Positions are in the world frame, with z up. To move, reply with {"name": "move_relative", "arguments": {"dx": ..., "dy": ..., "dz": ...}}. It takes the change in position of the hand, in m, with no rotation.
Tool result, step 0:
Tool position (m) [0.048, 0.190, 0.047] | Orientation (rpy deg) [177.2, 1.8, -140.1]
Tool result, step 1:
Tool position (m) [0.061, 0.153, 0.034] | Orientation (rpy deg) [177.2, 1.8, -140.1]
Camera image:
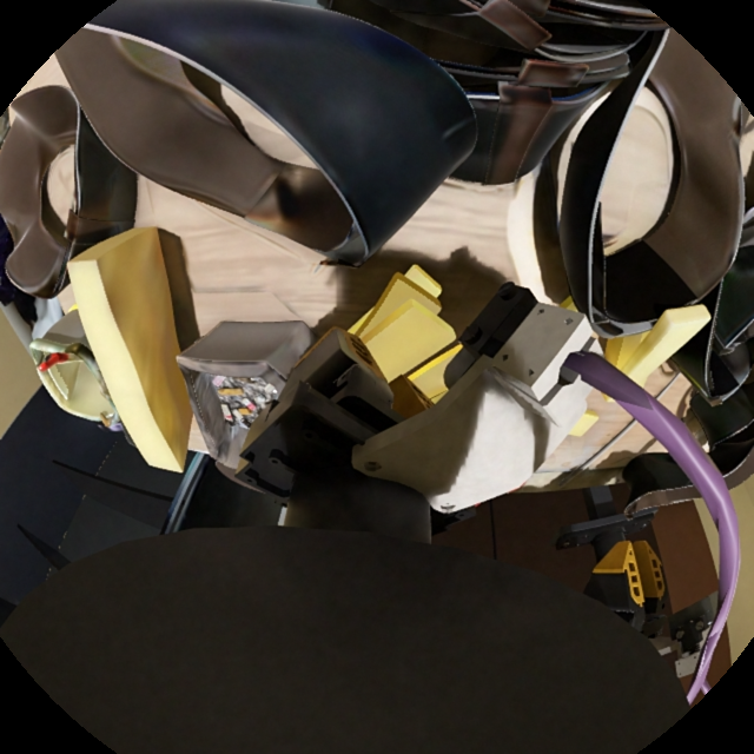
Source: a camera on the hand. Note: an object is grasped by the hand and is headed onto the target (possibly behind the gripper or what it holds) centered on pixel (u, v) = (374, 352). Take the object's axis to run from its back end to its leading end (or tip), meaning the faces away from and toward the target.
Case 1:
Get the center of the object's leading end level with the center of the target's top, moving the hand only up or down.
{"name": "move_relative", "arguments": {"dx": 0.000, "dy": 0.000, "dz": -0.001}}

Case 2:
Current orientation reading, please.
[177.2, 1.8, -140.1]
